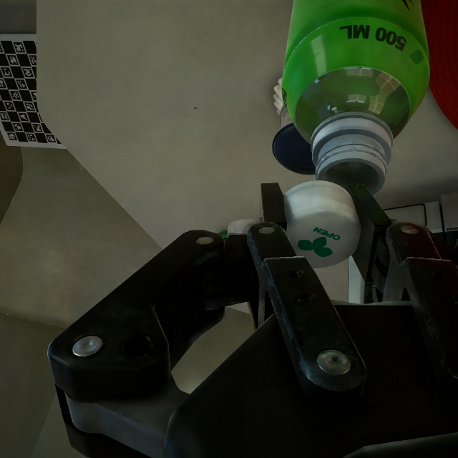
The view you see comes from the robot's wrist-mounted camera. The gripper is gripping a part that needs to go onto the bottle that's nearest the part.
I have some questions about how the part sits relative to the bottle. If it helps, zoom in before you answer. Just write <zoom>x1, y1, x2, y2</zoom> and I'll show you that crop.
<zoom>210, 90, 430, 310</zoom>
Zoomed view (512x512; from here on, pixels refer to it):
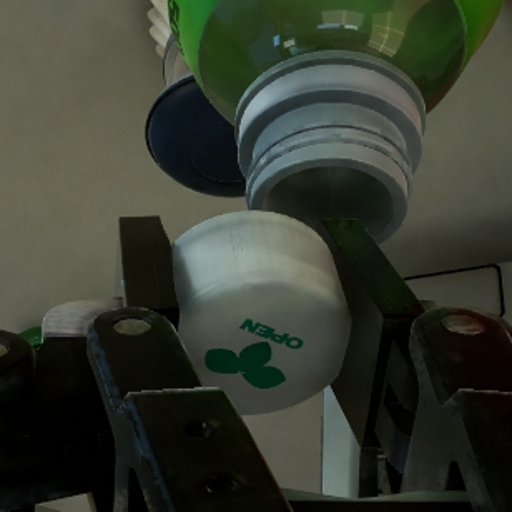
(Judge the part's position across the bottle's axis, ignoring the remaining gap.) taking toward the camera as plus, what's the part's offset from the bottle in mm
-3.2 mm
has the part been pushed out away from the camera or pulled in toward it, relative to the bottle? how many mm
pushed out away from the camera, 3.2 mm
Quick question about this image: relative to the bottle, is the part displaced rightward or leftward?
It's displaced leftward.
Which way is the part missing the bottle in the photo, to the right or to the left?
It's missing it to the left.
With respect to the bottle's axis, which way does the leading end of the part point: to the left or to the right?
Left
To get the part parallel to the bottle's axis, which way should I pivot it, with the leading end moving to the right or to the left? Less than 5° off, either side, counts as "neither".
Right
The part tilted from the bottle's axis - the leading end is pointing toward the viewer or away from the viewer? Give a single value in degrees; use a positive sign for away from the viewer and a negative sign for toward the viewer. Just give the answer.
13
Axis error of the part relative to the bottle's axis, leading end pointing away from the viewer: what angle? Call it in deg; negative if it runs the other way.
13
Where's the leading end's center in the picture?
[241, 281]
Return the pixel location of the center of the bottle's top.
[327, 211]
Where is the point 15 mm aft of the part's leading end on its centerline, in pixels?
[254, 343]
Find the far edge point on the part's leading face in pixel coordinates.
[244, 346]
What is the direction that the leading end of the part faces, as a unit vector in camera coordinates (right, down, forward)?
[0.01, -0.67, 0.74]
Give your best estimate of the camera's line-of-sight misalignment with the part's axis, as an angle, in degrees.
41°
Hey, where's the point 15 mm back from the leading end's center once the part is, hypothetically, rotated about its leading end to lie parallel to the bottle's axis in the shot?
[235, 357]
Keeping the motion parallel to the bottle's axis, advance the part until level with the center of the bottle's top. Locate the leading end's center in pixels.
[245, 222]
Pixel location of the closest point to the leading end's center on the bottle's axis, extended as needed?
[326, 271]
